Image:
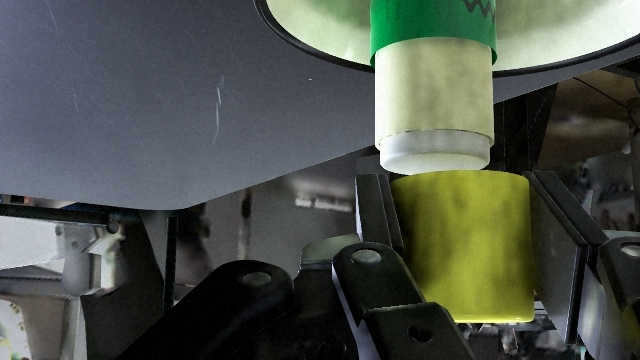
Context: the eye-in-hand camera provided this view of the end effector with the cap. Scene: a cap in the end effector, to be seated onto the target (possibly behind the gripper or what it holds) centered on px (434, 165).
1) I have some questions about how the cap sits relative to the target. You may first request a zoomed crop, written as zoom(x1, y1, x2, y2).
zoom(360, 110, 610, 360)
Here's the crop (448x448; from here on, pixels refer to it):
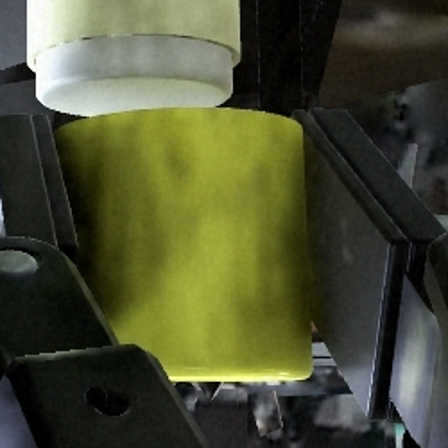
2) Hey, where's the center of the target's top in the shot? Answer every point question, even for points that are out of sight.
[133, 100]
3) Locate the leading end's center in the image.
[175, 133]
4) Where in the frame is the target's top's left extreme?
[35, 101]
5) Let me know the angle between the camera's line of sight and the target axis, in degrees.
77°
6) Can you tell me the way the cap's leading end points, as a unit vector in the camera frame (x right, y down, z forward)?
[0.01, -0.98, 0.20]
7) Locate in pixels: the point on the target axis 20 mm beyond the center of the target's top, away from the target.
[134, 256]
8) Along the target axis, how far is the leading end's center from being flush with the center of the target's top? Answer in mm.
5 mm
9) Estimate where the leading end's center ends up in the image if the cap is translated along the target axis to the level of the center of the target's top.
[174, 91]
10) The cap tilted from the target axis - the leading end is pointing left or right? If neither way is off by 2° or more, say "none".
none
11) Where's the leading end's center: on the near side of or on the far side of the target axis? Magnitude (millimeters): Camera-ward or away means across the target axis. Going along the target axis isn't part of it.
near side, 4 mm
